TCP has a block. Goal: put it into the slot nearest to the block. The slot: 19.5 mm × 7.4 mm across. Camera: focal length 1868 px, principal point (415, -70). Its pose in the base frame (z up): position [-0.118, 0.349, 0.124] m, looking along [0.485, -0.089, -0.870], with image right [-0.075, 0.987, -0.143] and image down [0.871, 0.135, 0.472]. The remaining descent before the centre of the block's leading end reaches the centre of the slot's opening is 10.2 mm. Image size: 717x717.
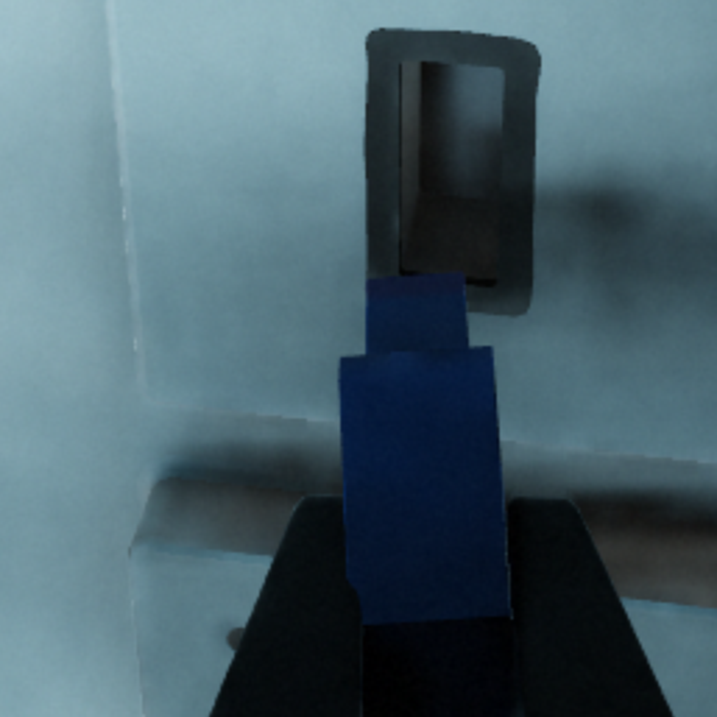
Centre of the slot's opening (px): (450, 177)
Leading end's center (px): (425, 381)
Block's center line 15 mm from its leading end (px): (430, 541)
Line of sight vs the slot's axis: 37 deg
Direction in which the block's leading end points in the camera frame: [-0.02, -0.45, 0.89]
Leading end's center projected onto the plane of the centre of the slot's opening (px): (444, 288)
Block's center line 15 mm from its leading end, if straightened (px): (392, 544)
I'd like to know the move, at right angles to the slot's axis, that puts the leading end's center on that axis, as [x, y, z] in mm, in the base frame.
[-10.2, -0.4, 0.0]
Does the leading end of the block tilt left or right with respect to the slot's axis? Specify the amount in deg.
Left, 9 deg
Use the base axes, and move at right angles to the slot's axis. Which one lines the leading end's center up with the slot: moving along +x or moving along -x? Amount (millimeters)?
-x, 10.2 mm
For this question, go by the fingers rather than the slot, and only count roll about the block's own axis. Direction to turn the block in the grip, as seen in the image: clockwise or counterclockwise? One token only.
clockwise
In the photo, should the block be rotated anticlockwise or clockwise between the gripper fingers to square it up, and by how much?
It should be rotated 6° clockwise between the fingers.
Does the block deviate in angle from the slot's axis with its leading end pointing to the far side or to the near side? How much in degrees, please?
Far side, 3 deg
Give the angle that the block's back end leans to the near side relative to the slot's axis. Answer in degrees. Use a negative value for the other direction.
3
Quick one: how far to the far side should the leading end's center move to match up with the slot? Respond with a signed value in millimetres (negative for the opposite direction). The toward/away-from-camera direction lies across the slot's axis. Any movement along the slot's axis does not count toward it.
-10.1
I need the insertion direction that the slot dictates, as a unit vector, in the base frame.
[0.00, 0.00, -1.00]
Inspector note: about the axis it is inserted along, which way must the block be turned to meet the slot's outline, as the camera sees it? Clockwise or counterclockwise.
clockwise
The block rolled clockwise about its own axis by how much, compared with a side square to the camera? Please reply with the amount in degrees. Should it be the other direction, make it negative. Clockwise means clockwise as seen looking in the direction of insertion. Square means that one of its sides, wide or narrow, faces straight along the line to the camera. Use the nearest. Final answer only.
-3
